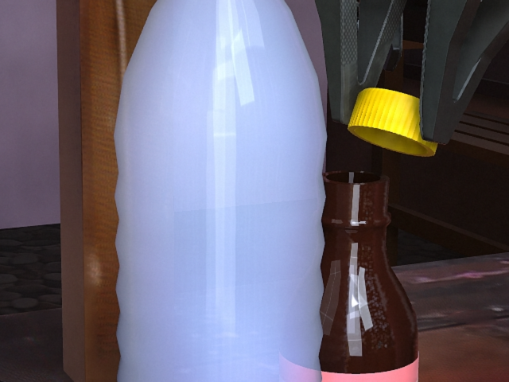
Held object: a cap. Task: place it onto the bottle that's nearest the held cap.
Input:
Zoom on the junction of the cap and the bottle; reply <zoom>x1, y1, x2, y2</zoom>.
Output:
<zoom>279, 20, 509, 250</zoom>
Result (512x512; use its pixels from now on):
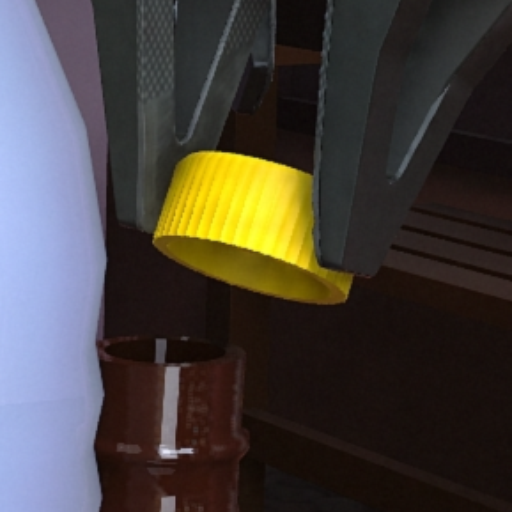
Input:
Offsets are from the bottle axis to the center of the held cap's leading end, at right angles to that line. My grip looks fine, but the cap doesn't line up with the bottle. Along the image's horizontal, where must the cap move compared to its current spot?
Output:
To the left of it.
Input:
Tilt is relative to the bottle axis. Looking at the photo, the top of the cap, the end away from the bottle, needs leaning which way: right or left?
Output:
left
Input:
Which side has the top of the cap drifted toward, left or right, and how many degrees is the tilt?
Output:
Right, 15°
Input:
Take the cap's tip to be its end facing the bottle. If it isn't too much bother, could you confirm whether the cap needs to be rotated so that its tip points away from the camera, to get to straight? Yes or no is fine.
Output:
Yes
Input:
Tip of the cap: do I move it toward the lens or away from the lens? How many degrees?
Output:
Away from the lens, 21°
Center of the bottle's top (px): (164, 350)
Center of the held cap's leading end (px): (249, 270)
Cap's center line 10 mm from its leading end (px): (268, 209)
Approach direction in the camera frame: [-0.01, 0.98, 0.21]
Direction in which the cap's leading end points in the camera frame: [-0.30, 0.94, -0.13]
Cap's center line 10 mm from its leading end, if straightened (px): (251, 206)
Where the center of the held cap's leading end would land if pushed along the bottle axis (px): (246, 355)
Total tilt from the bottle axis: 26°
